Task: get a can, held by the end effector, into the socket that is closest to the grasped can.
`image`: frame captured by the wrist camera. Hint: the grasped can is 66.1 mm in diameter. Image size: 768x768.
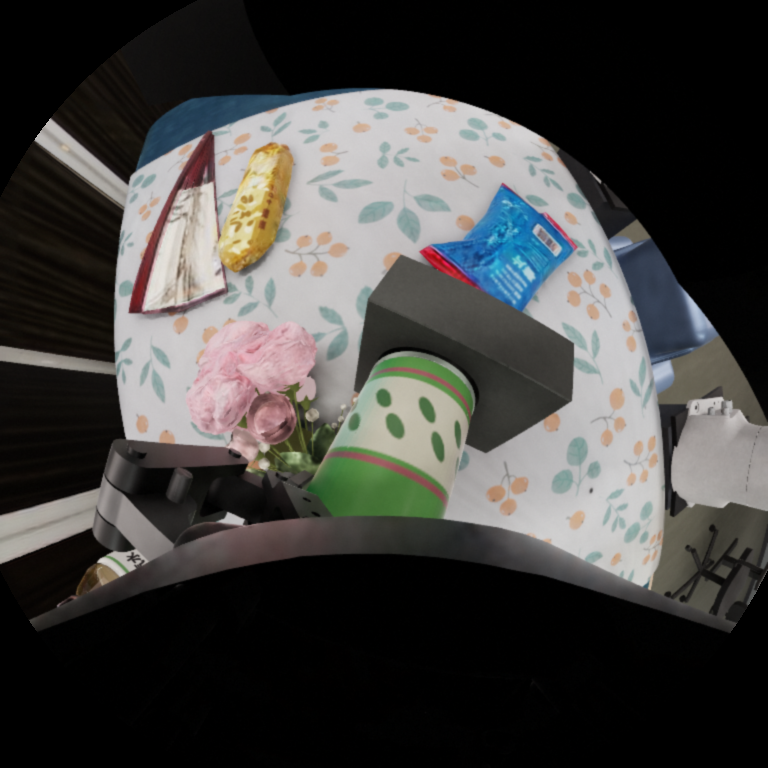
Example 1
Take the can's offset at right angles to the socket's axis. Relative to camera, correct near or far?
Far

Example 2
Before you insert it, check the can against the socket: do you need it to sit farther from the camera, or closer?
Farther

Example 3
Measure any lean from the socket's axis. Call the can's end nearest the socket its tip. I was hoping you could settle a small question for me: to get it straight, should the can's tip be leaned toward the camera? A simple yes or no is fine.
Yes

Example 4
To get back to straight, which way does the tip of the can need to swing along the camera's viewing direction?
Toward the camera

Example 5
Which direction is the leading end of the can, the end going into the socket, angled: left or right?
left

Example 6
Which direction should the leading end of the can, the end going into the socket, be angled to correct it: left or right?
right
